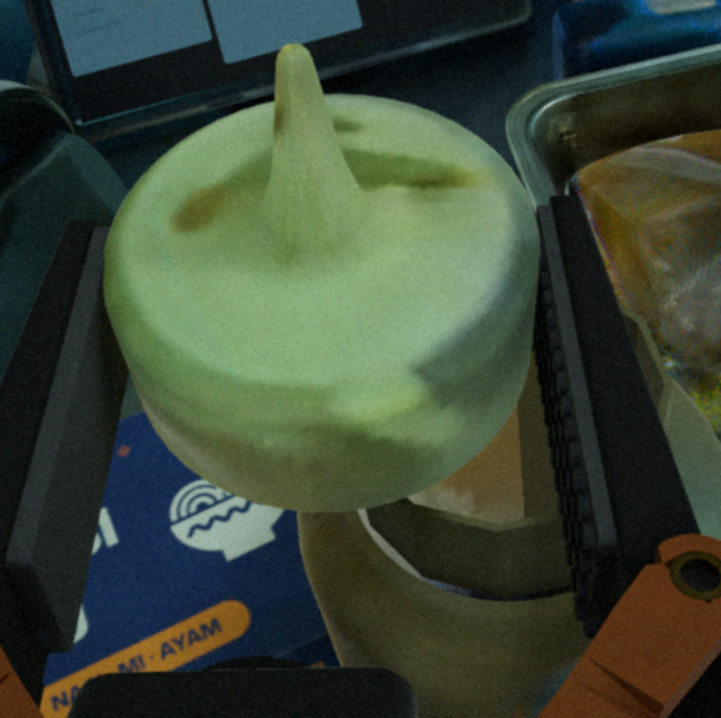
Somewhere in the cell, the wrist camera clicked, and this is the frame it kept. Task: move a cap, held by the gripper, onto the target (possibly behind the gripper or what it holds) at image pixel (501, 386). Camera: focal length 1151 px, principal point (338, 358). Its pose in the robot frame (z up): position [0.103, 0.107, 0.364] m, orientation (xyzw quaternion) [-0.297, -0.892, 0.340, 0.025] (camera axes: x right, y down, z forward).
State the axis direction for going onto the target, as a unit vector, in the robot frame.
[0.00, 0.00, -1.00]

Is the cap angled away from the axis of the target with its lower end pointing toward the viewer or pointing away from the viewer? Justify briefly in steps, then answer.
Lower end at (331, 341)
50 mm back along its center line: (300, 108)
If it were straight, that would be at (269, 99)
The difference has a component of 13.0 px toward the viewer
At about 4.83 px/mm, that's 13.0 / 4.83 = 2.7 mm
Its back end leans asin(2.7 / 50) = 3° that way, so its lower end points away from the viewer
Final answer: away

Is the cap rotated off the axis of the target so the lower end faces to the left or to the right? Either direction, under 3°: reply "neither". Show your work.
Lower end at (331, 341)
50 mm back along its center line: (300, 108)
If it were straight, that would be at (269, 99)
The difference has a component of 29.8 px to the right
At about 7.69 px/mm, that's 29.8 / 7.69 = 3.9 mm
Its back end leans asin(3.9 / 50) = 4° that way, so its lower end points to the left
Final answer: left

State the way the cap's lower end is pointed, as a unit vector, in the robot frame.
[0.04, -0.08, -1.00]

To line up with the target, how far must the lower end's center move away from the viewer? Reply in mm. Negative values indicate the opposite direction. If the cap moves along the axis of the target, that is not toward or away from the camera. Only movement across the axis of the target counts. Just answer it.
0.1

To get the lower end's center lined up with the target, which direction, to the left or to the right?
right

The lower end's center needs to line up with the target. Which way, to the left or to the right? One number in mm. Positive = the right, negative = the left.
26.9
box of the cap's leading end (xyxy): [137, 199, 529, 515]
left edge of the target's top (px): (338, 413)
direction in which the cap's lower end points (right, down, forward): [0.08, 0.59, 0.80]
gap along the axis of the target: 19.7 mm
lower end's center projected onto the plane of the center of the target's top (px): (349, 412)
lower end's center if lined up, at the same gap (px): (495, 313)
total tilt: 5°
